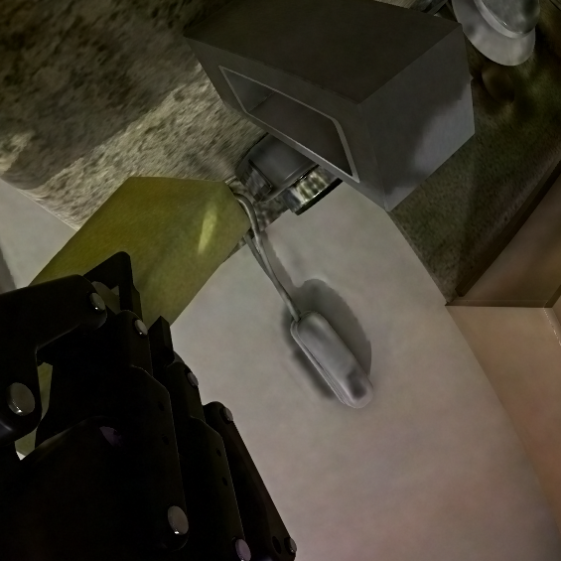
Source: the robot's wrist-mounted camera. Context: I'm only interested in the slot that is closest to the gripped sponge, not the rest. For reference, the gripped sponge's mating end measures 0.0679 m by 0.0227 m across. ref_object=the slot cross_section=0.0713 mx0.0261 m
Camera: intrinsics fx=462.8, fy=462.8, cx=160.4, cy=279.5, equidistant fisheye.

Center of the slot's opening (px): (282, 114)
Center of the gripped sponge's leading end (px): (185, 194)
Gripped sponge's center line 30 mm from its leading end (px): (139, 246)
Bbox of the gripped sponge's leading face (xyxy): [130, 173, 254, 222]
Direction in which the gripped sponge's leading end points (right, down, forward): [0.63, -0.74, 0.25]
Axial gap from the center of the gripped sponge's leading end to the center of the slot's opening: 47 mm
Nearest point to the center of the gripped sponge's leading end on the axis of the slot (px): (187, 189)
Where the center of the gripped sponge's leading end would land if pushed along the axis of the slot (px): (269, 128)
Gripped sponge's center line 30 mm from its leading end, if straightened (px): (130, 240)
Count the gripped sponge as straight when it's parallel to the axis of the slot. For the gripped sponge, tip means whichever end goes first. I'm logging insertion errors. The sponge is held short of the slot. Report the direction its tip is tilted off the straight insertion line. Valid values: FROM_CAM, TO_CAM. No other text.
FROM_CAM
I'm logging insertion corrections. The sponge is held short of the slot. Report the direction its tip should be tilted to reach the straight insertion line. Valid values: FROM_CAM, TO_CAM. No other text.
TO_CAM
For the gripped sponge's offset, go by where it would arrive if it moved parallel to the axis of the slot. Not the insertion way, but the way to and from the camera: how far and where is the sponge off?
24 mm too far from the camera
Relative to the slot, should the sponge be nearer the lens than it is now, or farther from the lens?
Nearer
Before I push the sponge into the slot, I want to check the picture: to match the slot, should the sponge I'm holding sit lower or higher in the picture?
higher
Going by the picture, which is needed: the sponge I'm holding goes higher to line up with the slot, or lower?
higher
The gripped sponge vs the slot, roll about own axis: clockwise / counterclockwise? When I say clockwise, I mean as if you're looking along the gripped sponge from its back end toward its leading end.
Counterclockwise
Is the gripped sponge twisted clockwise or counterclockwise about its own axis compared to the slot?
Counterclockwise
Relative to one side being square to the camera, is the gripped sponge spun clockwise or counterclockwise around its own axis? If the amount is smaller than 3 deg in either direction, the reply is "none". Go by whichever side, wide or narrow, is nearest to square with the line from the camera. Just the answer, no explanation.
Clockwise
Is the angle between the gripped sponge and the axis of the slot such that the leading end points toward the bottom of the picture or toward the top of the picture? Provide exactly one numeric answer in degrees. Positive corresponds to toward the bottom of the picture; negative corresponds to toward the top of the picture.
-8
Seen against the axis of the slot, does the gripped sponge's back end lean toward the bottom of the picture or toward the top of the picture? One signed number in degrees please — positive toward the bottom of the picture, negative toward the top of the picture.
8
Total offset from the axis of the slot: 24 mm
